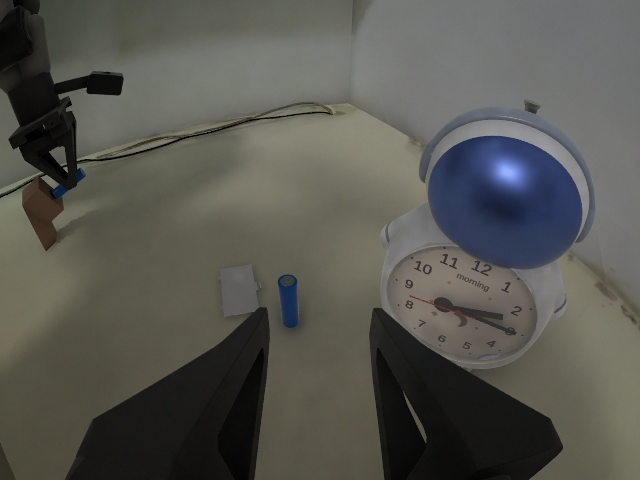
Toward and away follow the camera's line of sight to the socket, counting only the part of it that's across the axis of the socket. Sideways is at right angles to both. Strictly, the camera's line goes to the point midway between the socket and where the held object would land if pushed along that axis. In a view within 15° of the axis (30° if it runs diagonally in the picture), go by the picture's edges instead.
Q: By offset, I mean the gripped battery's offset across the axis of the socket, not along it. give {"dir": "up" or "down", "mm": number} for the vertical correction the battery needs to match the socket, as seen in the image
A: {"dir": "up", "mm": 2.6}
